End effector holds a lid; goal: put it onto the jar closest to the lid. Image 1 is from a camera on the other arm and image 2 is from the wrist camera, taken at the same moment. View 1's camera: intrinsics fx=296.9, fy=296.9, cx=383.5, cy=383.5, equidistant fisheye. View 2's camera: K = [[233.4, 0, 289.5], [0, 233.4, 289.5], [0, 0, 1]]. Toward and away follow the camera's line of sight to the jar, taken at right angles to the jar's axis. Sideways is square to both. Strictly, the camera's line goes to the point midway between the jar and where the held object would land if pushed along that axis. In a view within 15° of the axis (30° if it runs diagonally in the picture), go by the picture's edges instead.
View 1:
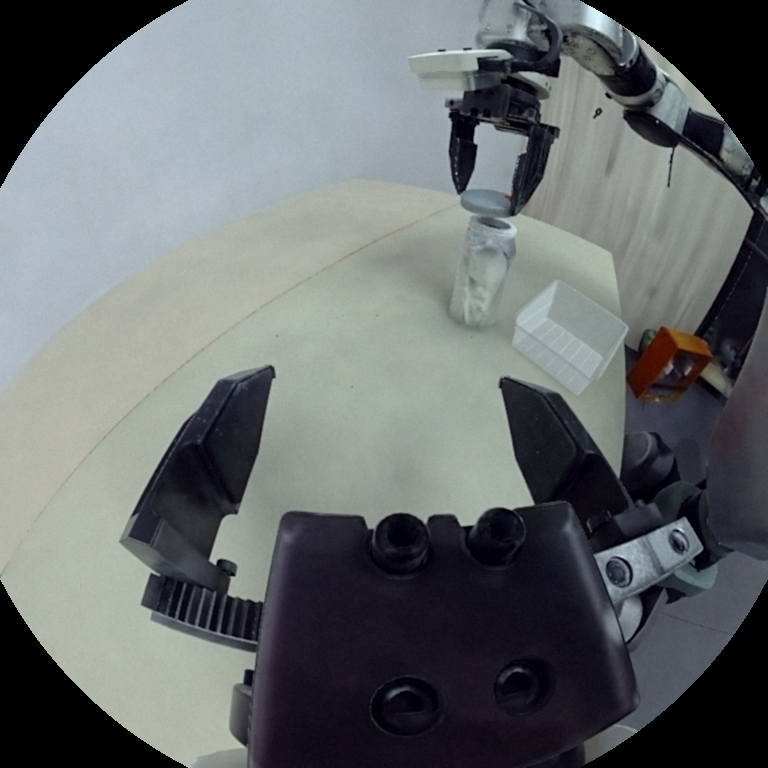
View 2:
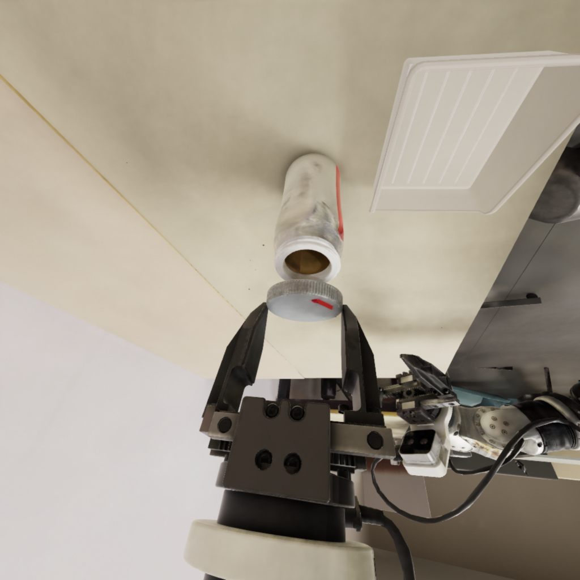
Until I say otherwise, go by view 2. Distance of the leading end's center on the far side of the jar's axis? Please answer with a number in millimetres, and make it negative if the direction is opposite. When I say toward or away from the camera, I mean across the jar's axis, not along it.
11

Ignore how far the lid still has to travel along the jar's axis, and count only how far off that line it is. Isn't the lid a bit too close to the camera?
No

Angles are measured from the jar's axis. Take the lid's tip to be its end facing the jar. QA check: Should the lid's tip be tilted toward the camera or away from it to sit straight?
The tip should be tilted 9° away from the camera.

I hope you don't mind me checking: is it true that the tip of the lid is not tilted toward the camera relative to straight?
No
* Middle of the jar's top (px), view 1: x=493, y=222
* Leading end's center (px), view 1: x=489, y=206
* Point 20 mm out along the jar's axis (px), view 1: x=497, y=202
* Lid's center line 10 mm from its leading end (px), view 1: x=490, y=196
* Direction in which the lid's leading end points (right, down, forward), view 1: [0.10, 0.57, 0.82]
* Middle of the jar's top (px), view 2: x=306, y=268
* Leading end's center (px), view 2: x=304, y=297
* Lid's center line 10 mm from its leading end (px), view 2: x=303, y=311
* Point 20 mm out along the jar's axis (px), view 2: x=304, y=292
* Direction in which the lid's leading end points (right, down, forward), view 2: [0.08, -0.89, 0.45]
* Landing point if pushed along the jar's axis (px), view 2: x=305, y=278
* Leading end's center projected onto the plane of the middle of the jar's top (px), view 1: x=486, y=223

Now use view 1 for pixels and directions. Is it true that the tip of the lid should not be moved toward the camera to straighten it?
No

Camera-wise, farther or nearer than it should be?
Nearer

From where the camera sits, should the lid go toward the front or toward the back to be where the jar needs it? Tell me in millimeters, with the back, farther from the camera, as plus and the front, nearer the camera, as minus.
+10 mm

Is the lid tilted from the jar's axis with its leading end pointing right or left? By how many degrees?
Right, 4°

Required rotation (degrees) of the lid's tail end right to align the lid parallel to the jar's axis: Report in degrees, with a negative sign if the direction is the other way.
4
